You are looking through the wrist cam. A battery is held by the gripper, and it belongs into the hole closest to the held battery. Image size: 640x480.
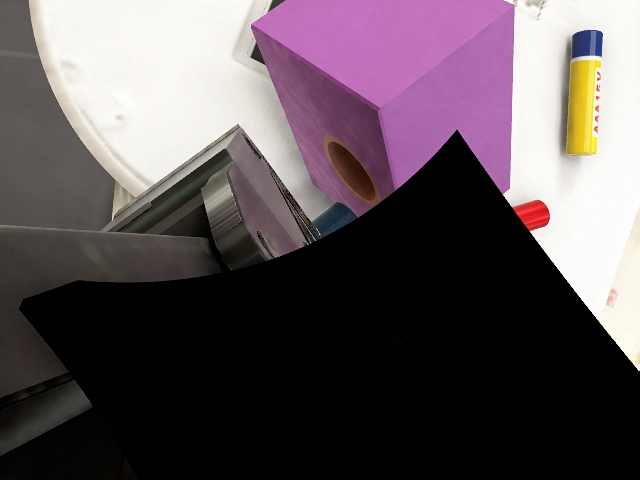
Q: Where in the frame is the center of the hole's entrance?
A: (351, 171)
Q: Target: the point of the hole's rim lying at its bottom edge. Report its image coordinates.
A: (373, 199)
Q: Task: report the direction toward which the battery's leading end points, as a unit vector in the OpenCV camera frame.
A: [0.77, -0.60, 0.20]
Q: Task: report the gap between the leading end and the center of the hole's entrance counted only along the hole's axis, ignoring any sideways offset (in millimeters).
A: 5.9 mm
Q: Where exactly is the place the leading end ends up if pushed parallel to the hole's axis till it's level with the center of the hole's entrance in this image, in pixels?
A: (369, 207)
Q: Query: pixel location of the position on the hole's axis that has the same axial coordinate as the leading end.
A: (333, 185)
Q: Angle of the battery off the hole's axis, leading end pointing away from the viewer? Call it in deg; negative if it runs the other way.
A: 0
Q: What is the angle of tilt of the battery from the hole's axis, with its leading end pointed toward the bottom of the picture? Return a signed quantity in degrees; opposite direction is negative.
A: 1
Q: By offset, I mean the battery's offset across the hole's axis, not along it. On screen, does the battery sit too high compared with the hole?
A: No
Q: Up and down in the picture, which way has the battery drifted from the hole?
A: Down
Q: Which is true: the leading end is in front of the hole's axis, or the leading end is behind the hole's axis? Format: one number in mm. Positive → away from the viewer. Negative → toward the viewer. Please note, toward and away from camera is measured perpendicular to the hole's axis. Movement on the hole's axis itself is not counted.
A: 6.9
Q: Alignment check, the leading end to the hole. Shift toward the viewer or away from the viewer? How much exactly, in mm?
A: toward, 6.9 mm
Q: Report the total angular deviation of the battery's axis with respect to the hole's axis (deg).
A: 1°
